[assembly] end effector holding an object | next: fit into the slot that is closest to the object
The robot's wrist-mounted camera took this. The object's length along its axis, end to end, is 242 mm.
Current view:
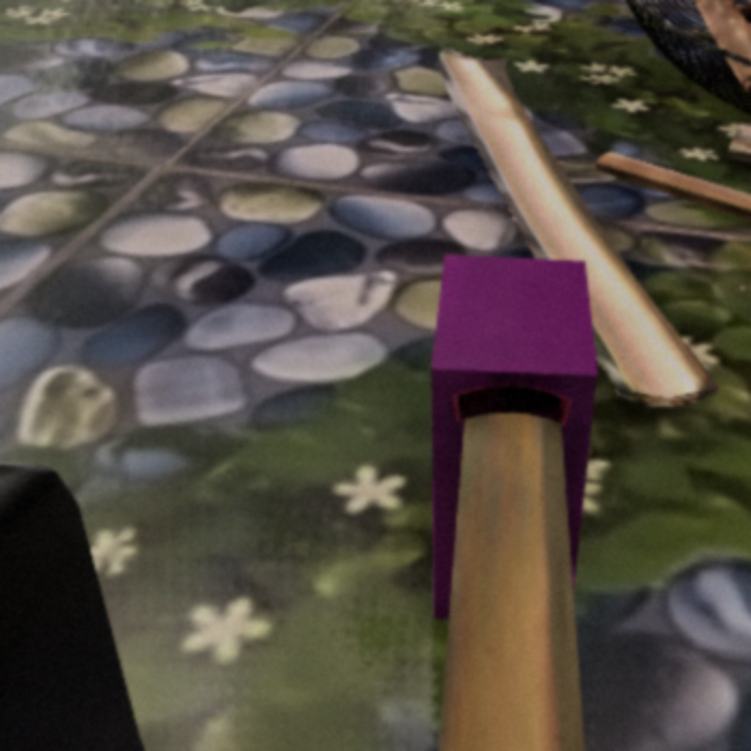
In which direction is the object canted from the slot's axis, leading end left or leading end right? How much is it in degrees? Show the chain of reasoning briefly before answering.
Leading end at (513, 425)
50 mm back along its center line: (512, 561)
If it were straight, that would be at (512, 578)
The difference has a component of 0.2 px right
At about 5.26 px/mm, that's 0.2 / 5.26 = 0.0 mm
Its tail end leans asin(0.0 / 50) = 0° that way
Answer: 0 degrees

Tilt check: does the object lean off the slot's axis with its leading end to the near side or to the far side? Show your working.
Leading end at (513, 425)
50 mm back along its center line: (512, 561)
If it were straight, that would be at (512, 578)
The difference has a component of 16.6 px to the near side
At about 3.8 px/mm, that's 16.6 / 3.8 = 4.4 mm
Its tail end leans asin(4.4 / 50) = 5° that way, so its leading end points to the far side
Answer: far side

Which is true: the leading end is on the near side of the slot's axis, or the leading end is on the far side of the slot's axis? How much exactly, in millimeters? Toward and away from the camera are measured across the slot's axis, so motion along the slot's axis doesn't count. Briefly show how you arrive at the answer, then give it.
Leading end at (513, 425), slot at (512, 404)
Gap along the axis ≈ 4.6 mm
Pushed straight in, it lands at (513, 413)
Its miss has a component of 9.8 px to the far side
Scale that way ≈ 3.54 px/mm
Offset = 9.8 / 3.54 = 2.8 mm
Answer: 2.8 mm to the far side

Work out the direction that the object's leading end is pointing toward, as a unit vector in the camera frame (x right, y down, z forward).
[-0.03, -0.56, 0.83]

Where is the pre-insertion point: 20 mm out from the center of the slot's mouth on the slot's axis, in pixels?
(512, 457)

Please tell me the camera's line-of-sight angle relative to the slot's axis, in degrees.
35

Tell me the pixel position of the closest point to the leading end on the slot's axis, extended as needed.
(512, 415)

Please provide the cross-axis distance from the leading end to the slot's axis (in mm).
2.8
